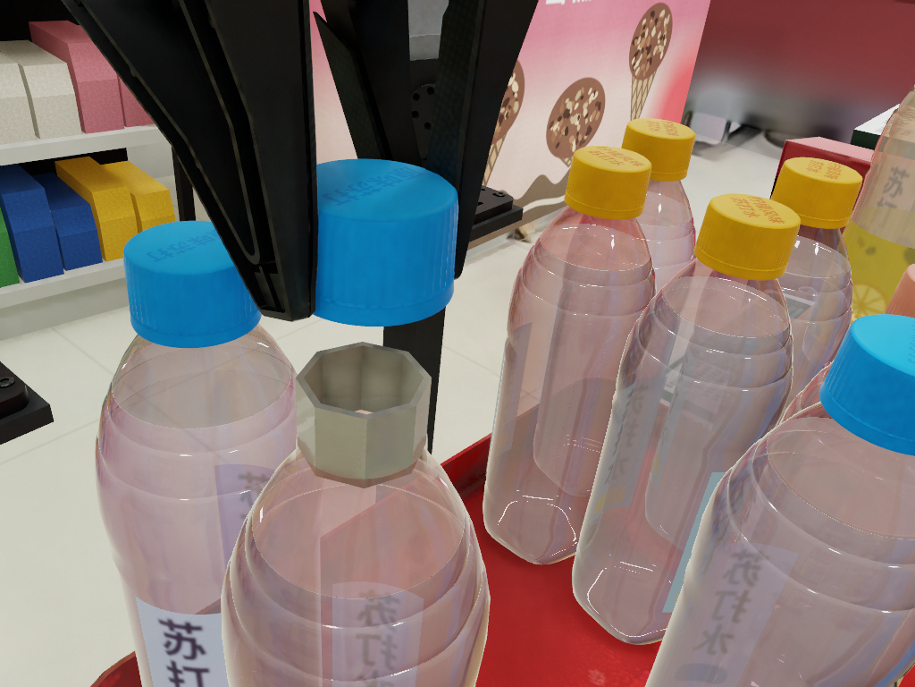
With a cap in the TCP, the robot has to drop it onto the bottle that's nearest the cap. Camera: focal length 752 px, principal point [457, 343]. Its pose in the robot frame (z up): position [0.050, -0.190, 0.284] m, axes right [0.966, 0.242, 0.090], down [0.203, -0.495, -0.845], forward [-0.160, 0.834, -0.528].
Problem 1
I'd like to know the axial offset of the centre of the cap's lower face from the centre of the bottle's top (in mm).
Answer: 16.0 mm
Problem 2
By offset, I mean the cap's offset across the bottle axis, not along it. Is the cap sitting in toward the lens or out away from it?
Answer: out
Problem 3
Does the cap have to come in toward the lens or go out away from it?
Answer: in
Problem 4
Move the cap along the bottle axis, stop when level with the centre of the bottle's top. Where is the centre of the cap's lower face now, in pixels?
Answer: [368, 355]
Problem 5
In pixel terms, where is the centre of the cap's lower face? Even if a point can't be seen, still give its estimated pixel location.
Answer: [370, 284]
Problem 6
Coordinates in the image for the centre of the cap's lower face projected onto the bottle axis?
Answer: [366, 304]
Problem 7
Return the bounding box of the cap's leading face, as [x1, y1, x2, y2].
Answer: [285, 248, 453, 326]
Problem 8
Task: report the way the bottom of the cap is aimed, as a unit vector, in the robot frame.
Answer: [0.01, 0.00, -1.00]
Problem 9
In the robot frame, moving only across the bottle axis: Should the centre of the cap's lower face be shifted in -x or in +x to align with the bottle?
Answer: +x
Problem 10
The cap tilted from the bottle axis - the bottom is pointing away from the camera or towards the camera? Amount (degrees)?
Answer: 0°
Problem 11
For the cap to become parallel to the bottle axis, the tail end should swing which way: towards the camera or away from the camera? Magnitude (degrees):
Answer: 0°
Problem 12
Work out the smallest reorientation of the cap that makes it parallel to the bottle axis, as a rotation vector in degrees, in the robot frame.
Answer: [0, 0, 0]
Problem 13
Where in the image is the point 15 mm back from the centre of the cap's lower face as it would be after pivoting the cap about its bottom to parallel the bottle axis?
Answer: [373, 209]
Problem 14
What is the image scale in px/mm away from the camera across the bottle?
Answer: 3.0
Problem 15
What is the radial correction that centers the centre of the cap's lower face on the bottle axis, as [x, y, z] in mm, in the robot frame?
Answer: [1.9, -7.5, 0.0]
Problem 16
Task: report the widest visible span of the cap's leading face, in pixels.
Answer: 168 px
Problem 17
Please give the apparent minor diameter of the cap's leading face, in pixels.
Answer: 78 px
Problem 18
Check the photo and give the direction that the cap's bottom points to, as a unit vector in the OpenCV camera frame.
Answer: [-0.09, 0.85, 0.52]
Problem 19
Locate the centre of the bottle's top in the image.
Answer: [364, 377]
